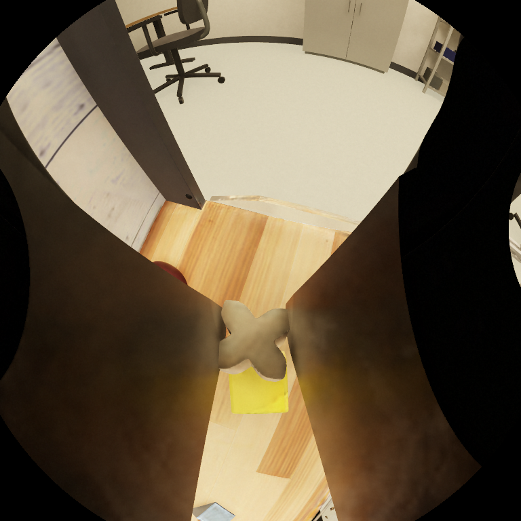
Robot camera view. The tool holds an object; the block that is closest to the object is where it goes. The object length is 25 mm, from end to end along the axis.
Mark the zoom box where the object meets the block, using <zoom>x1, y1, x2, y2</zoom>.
<zoom>140, 230, 370, 460</zoom>
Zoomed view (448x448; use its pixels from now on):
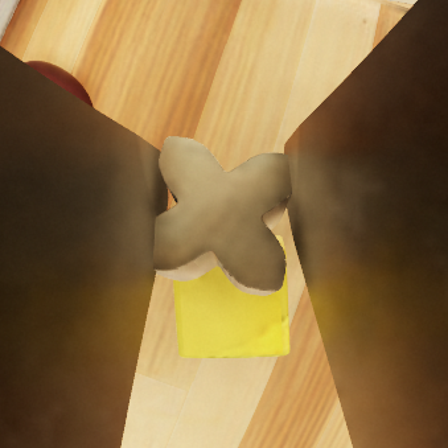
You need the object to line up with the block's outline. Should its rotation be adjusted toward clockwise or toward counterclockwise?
It should be adjusted toward counterclockwise.
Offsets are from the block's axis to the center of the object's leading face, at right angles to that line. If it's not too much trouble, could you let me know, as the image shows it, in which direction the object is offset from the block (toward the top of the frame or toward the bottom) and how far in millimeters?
Toward the top of the frame, 20.1 mm
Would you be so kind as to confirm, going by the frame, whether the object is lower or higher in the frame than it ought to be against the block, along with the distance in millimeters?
Higher, 20.1 mm
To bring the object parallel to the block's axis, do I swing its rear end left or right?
Left
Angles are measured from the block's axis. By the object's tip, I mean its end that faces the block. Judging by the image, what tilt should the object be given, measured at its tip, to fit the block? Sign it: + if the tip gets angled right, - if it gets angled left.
2°
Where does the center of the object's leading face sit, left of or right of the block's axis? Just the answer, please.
Left
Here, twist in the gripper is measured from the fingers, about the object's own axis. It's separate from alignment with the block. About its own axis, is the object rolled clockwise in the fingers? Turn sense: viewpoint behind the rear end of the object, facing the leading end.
Yes
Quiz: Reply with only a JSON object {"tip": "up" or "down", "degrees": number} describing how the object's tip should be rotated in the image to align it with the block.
{"tip": "up", "degrees": 18}
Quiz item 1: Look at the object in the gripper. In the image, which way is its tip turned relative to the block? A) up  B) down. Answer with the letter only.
B
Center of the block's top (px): (230, 308)
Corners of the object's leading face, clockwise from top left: (182, 177), (286, 194), (270, 297), (158, 276)
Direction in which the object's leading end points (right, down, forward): [0.01, 0.57, 0.82]
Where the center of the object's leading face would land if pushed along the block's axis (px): (227, 231)
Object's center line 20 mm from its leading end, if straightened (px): (215, 250)
